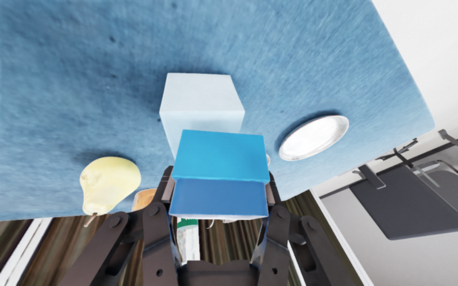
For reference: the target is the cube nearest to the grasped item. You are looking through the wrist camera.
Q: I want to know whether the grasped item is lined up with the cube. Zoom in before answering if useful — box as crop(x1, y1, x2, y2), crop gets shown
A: crop(100, 40, 310, 250)
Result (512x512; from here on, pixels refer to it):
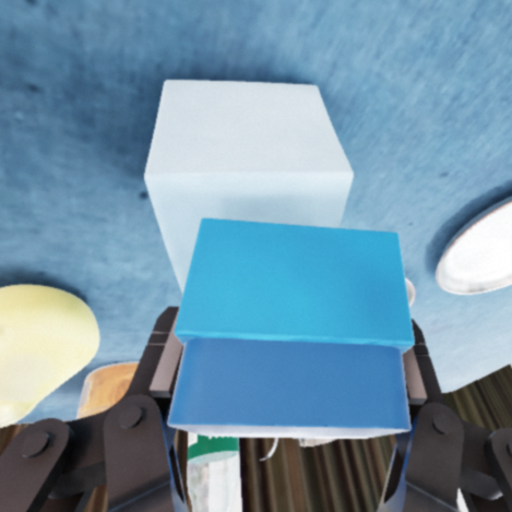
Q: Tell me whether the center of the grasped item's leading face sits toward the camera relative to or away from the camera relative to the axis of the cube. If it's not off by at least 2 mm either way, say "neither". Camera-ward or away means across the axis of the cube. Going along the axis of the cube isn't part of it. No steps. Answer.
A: away
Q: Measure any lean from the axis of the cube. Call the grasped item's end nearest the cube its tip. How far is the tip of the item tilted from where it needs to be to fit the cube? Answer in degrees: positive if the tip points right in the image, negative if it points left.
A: +12°
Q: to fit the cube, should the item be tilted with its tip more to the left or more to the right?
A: left
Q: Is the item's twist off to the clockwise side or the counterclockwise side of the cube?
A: counterclockwise
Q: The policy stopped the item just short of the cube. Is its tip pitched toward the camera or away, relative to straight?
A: Its tip is pitched toward the camera.
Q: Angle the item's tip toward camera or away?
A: away
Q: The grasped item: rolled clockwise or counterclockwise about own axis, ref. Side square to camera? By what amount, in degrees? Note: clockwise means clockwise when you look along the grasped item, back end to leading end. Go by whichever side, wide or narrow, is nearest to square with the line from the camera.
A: clockwise, 3 deg
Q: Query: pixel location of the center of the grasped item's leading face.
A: [296, 271]
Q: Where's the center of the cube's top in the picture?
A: [255, 247]
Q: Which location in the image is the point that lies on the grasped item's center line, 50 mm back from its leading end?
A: [289, 413]
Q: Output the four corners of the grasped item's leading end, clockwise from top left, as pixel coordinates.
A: [200, 216], [400, 232], [356, 306], [224, 298]
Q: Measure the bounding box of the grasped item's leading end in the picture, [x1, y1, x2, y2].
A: [200, 216, 400, 306]
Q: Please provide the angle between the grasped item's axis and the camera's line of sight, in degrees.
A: 62 deg
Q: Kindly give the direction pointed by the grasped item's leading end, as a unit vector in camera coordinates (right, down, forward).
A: [0.01, -0.85, 0.53]
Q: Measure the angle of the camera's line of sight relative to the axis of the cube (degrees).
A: 50 deg
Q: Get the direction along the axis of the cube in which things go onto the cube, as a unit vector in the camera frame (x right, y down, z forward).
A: [-0.19, -0.77, 0.61]
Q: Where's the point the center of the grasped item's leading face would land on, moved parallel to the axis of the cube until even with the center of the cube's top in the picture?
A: [291, 248]
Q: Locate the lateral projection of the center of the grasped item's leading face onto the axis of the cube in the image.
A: [258, 271]
